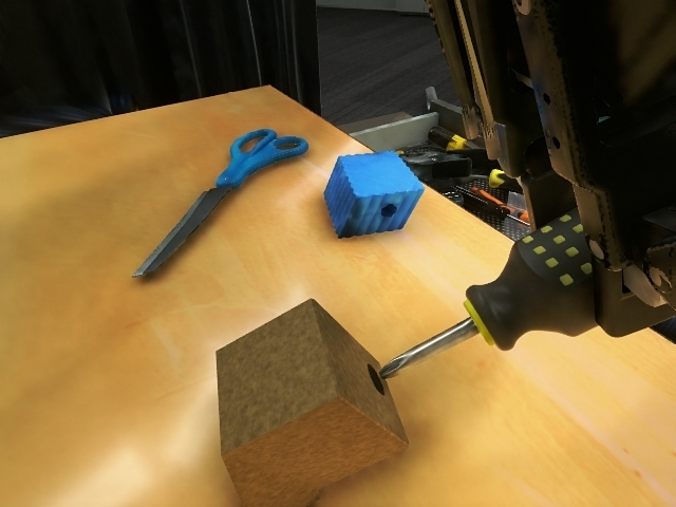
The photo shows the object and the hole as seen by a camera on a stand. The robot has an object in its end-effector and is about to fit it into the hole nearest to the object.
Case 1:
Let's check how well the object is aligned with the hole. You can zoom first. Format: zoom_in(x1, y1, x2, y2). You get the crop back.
zoom_in(330, 310, 460, 440)
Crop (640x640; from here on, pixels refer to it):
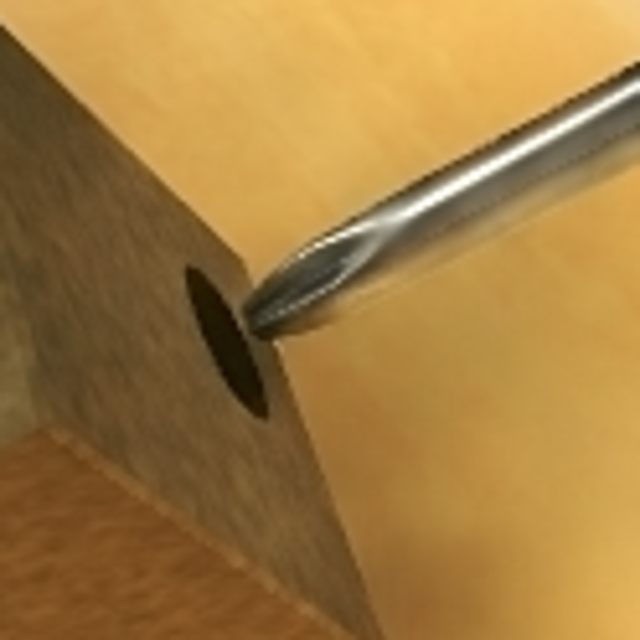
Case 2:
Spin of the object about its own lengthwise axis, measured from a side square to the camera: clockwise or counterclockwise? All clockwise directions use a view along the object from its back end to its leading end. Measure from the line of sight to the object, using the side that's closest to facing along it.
clockwise
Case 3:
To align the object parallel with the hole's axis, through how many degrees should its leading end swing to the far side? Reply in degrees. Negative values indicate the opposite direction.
0
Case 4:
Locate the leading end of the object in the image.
(250, 324)
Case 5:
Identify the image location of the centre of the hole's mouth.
(227, 343)
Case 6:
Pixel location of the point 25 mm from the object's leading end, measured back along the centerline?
(560, 159)
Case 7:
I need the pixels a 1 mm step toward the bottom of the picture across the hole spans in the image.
14.6
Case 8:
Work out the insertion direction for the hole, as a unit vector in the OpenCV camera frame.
[-0.86, 0.49, 0.17]
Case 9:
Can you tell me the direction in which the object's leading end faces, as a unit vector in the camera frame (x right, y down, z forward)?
[-0.85, 0.51, 0.17]
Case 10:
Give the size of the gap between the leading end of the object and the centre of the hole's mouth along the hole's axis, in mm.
2.2 mm
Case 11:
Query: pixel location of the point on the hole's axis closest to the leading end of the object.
(253, 329)
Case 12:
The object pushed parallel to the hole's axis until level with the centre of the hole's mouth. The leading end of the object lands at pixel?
(223, 337)
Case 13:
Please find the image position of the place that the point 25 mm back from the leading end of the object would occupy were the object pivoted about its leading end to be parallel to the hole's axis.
(564, 165)
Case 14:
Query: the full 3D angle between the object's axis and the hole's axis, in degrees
1°
